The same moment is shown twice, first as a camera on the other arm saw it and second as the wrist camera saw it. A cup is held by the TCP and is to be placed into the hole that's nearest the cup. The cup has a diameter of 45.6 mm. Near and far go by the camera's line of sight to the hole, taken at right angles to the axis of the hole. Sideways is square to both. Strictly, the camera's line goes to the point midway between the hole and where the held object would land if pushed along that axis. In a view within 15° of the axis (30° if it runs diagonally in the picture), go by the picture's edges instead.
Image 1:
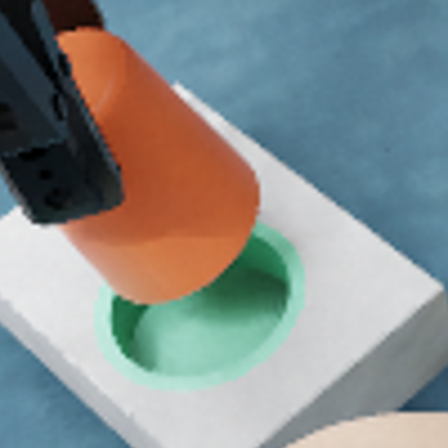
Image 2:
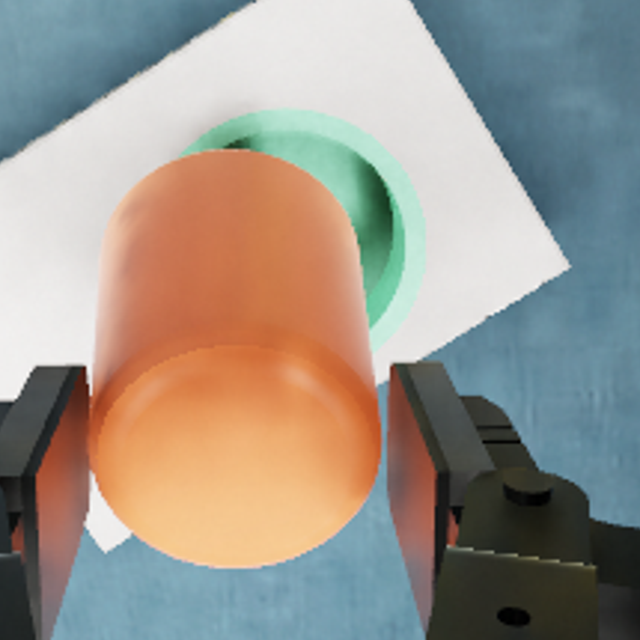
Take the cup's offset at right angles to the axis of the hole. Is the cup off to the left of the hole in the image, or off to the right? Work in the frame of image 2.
It's off to the left.
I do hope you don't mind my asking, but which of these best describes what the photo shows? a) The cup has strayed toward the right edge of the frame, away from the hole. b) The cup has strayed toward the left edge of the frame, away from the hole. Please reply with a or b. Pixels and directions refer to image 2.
b
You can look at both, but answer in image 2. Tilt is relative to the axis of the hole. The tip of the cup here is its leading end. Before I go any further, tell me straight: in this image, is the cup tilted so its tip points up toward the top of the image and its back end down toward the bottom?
Yes
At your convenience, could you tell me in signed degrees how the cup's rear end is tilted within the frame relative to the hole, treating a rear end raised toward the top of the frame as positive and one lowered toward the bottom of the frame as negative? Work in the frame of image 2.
-15°
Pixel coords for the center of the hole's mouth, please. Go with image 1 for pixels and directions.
[199, 300]
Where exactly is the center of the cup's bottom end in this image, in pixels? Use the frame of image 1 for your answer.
[179, 224]
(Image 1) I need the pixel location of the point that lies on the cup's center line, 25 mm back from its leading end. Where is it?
[123, 166]
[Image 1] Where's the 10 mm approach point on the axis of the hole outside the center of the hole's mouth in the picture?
[187, 276]
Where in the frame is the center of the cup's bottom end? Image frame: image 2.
[229, 266]
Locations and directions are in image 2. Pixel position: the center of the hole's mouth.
[285, 249]
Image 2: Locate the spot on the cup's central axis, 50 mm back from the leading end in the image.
[226, 448]
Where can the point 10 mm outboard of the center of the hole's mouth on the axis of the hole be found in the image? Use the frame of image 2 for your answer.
[288, 262]
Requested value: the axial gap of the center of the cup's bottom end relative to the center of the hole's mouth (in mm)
17.1 mm
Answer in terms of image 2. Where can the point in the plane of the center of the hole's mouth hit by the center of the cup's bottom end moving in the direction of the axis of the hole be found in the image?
[230, 244]
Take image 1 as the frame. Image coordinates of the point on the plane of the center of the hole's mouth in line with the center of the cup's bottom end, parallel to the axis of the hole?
[199, 266]
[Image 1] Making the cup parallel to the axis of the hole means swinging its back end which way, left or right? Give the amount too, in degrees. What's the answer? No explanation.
Right, 14 degrees
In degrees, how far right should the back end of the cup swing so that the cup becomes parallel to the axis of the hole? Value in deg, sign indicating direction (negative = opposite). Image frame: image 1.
14
